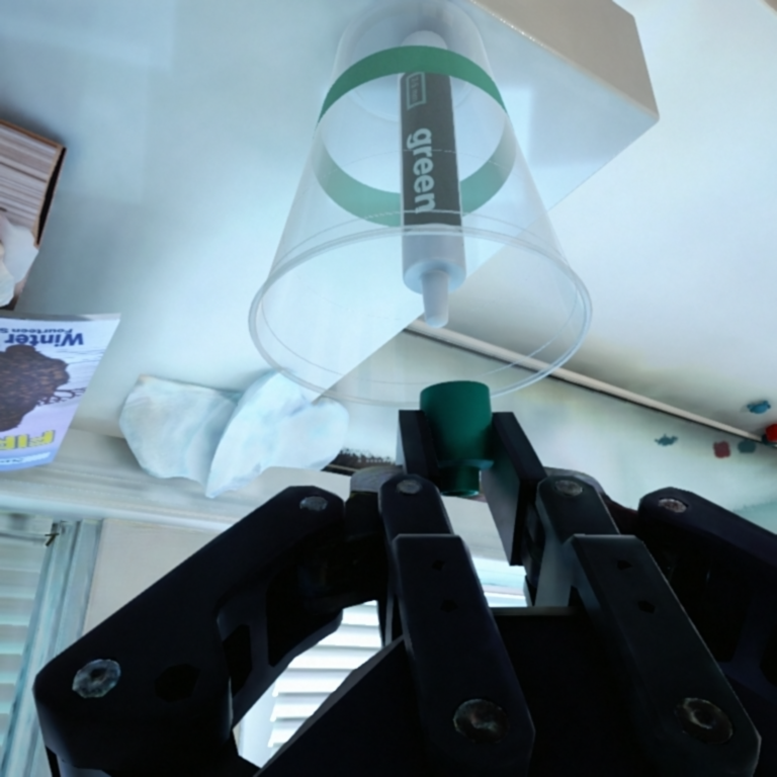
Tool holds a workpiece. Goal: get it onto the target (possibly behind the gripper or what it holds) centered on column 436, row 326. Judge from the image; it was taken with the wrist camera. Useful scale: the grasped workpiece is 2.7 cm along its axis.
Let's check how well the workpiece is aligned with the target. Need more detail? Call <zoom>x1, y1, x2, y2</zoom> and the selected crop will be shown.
<zoom>340, 240, 560, 460</zoom>
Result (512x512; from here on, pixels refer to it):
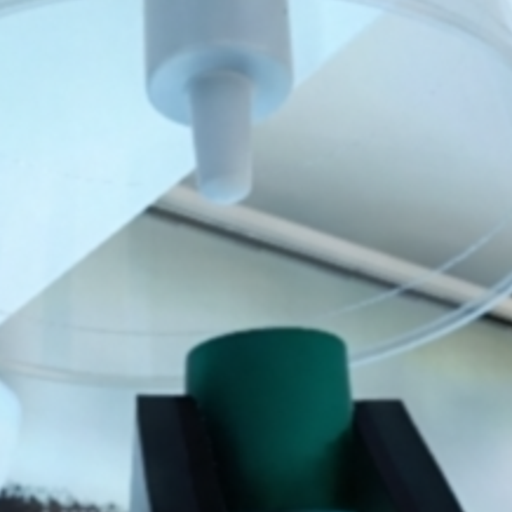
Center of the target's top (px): [225, 200]
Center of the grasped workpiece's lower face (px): [264, 348]
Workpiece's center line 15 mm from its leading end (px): [270, 478]
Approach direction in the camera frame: [-0.01, -0.90, 0.44]
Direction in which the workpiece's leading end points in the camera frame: [-0.01, -0.95, 0.32]
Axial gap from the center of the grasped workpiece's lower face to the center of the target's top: 17.2 mm

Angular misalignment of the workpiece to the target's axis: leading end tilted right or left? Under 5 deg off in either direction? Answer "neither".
neither

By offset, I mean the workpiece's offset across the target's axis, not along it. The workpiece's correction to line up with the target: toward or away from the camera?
Toward

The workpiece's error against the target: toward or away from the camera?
Away

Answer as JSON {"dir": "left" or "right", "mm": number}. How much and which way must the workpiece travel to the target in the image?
{"dir": "left", "mm": 3.7}

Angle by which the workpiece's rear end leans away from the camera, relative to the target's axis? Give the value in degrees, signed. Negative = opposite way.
7
